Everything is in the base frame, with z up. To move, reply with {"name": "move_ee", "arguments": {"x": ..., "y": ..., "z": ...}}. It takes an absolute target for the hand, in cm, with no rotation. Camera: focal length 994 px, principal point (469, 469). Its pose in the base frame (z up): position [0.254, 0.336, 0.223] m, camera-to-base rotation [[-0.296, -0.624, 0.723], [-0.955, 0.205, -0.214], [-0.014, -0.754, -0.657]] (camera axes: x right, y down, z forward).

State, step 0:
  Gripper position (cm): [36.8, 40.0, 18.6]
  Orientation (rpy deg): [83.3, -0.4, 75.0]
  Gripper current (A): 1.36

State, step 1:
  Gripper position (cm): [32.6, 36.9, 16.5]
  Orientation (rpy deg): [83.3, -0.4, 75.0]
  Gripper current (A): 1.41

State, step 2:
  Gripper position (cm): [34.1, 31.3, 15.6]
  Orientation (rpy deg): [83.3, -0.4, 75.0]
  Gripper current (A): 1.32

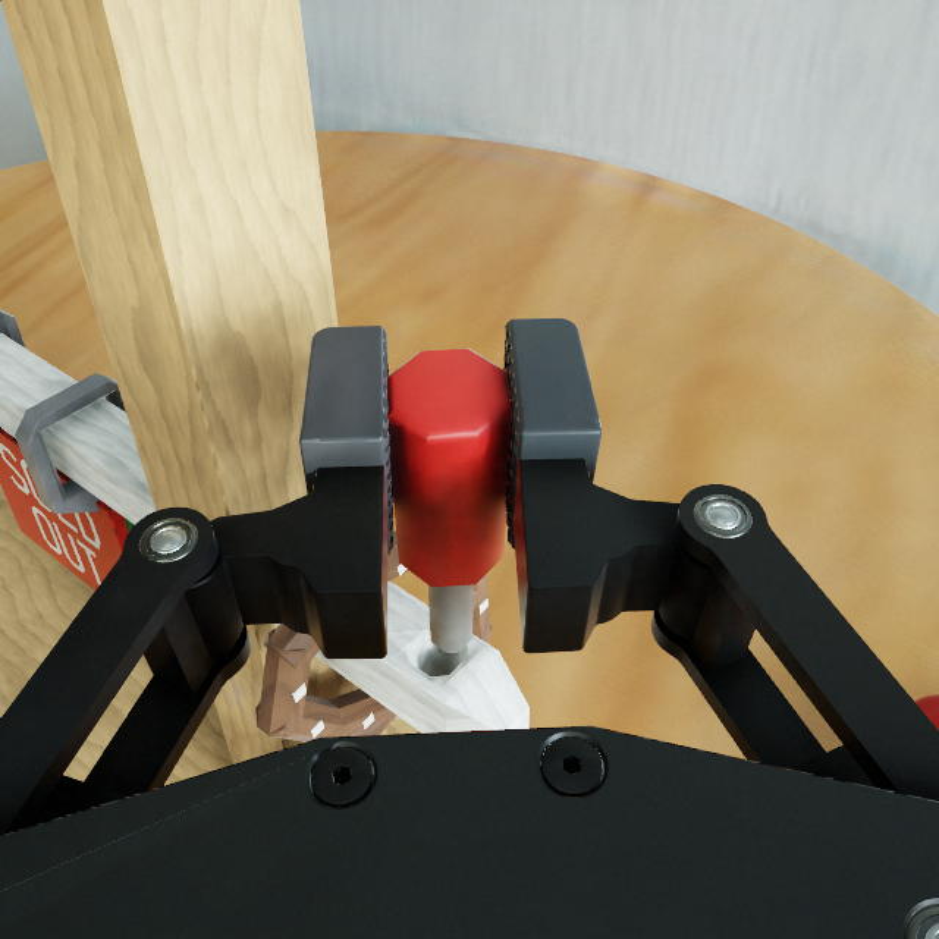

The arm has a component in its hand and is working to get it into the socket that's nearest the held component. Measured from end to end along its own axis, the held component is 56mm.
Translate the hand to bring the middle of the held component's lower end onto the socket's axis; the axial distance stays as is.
{"name": "move_ee", "arguments": {"x": 34.6, "y": 31.4, "z": 15.6}}

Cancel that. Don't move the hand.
{"name": "move_ee", "arguments": {"x": 34.1, "y": 31.3, "z": 15.6}}

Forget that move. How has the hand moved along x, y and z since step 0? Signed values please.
[-2.7, -8.7, -3.0]
